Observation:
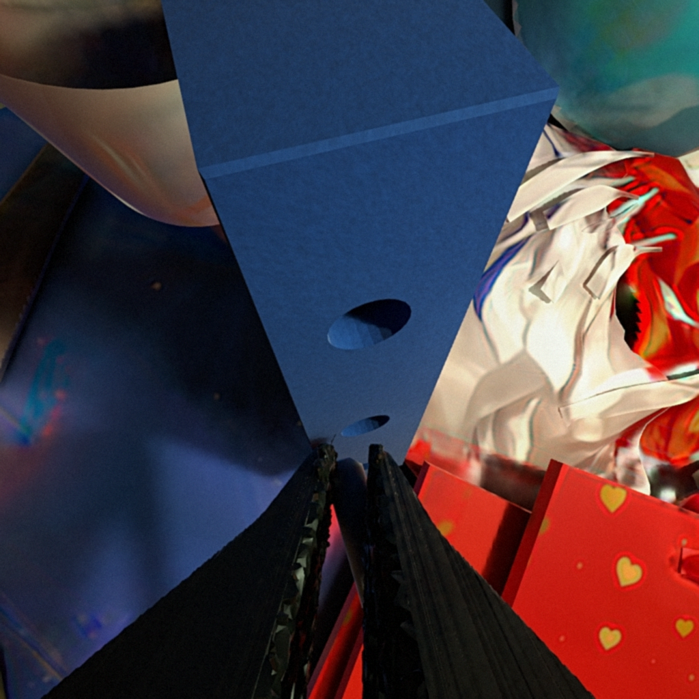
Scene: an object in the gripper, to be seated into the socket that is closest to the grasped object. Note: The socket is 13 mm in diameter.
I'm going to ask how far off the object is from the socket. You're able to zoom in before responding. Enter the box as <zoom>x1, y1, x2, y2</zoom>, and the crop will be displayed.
<zoom>250, 400, 420, 570</zoom>
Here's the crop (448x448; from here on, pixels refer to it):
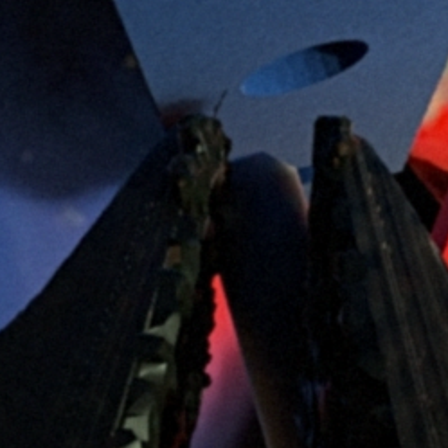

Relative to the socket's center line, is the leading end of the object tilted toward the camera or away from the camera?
toward
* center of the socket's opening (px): [305, 68]
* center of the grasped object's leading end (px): [239, 159]
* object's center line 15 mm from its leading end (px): [286, 320]
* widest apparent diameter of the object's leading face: 84 px
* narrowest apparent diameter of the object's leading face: 7 px
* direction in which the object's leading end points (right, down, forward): [-0.29, -0.94, 0.15]
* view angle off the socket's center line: 74°
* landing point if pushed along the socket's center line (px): [220, 94]
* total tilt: 17°
